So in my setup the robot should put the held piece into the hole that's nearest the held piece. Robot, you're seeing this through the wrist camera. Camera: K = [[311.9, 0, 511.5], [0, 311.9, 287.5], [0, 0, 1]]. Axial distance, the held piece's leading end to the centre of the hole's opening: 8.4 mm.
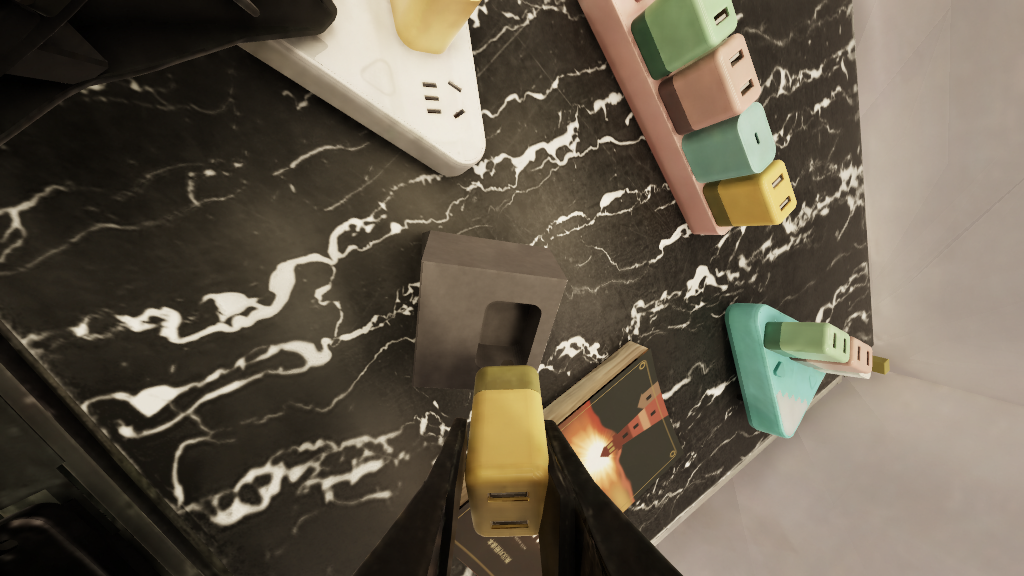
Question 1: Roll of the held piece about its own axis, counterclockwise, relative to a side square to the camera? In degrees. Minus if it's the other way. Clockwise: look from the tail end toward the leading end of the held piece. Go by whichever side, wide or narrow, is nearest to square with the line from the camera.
1

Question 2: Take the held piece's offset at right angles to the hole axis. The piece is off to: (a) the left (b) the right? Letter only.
a

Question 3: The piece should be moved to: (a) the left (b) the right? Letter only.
b

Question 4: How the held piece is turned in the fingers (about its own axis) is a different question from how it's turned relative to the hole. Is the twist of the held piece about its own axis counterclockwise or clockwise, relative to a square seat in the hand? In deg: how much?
6° counterclockwise

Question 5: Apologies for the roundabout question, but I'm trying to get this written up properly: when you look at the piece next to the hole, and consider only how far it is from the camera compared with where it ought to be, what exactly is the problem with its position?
It's too far from the camera

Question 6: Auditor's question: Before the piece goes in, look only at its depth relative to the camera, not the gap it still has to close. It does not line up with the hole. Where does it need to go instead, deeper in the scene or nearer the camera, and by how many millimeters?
Nearer the camera, 13.1 mm

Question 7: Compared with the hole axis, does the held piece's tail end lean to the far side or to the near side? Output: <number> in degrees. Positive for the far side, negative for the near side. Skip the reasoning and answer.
0

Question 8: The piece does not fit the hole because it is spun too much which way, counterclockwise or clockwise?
counterclockwise

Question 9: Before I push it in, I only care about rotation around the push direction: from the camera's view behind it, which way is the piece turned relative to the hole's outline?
Counterclockwise

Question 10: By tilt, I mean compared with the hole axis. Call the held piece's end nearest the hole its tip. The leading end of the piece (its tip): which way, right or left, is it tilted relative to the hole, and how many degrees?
Right, 6°

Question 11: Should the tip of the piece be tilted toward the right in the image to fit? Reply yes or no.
no
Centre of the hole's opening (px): x=507, y=338
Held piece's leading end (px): x=507, y=370
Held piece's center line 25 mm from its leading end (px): x=508, y=413
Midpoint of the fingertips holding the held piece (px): x=509, y=414
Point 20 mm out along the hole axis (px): x=512, y=367
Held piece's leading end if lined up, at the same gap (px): x=509, y=349
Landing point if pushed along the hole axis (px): x=506, y=358
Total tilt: 6°
